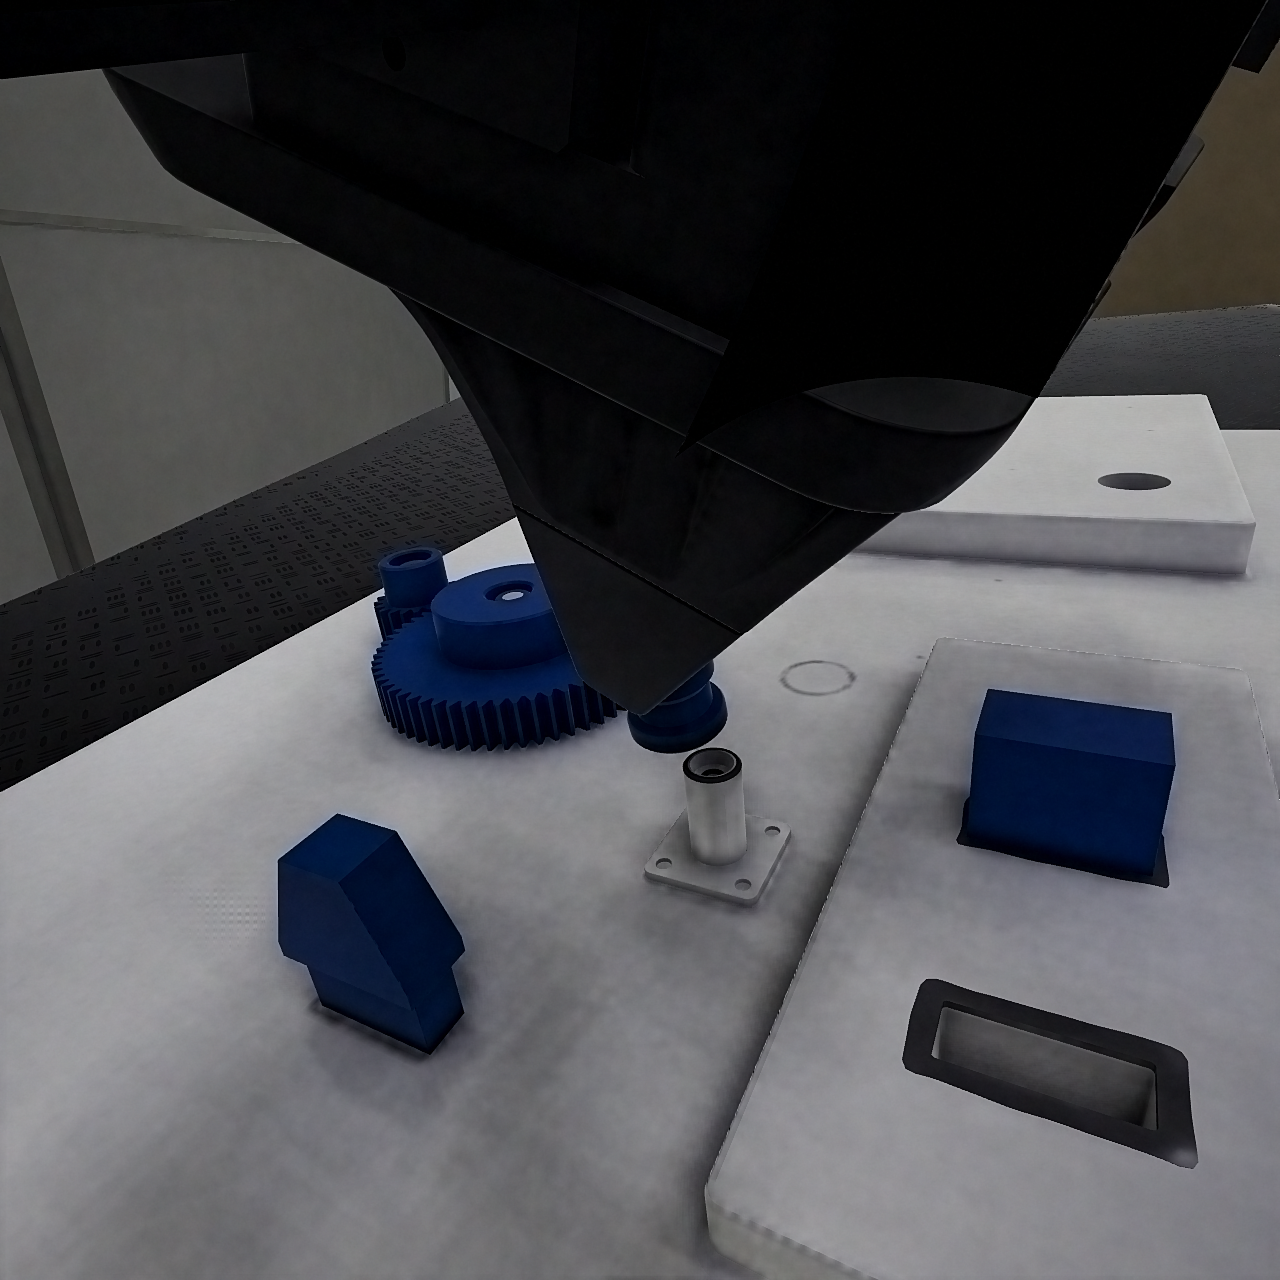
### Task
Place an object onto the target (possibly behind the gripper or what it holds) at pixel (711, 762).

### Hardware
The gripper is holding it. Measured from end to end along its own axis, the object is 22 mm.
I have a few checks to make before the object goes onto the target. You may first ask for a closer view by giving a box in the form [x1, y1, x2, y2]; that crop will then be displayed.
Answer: [600, 650, 790, 840]
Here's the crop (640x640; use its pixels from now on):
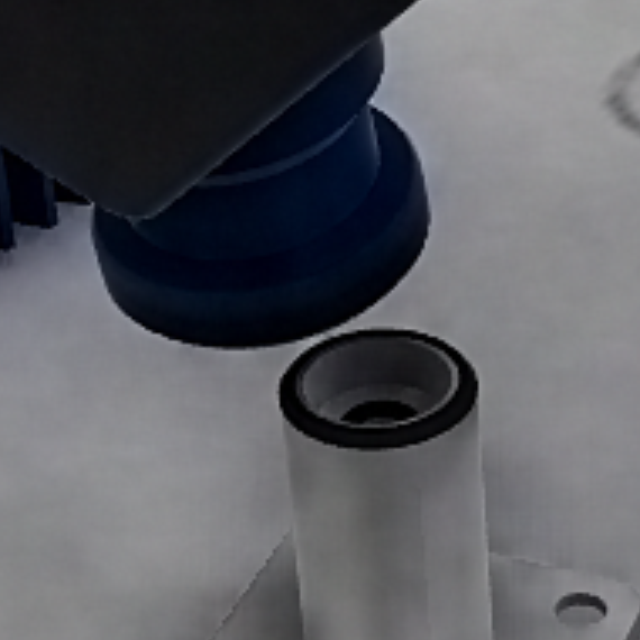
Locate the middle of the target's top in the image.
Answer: (377, 379)
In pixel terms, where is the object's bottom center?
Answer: (266, 243)
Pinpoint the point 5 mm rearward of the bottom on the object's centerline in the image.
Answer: (245, 154)
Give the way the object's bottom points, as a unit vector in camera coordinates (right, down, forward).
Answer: [0.21, 0.82, 0.53]
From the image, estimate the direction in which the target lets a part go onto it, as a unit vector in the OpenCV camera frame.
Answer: [0.11, 0.90, 0.43]
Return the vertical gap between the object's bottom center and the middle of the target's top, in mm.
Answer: 2.7 mm
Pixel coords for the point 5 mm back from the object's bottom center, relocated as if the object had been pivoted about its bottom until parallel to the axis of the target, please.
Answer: (256, 145)
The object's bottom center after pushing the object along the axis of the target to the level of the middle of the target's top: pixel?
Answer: (271, 295)
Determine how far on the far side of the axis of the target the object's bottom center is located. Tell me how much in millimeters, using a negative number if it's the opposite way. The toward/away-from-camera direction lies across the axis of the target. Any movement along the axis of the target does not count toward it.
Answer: +7.3
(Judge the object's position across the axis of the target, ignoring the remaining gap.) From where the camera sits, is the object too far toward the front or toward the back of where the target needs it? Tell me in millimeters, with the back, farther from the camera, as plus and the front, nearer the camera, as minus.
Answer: +7.3 mm
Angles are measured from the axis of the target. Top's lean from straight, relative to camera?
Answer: 7.2° toward the camera.
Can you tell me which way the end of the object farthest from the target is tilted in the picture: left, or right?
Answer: Left
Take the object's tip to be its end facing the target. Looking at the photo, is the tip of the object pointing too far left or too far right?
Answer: It's pointing too far right.
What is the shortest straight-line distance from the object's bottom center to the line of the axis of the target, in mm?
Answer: 8.4 mm
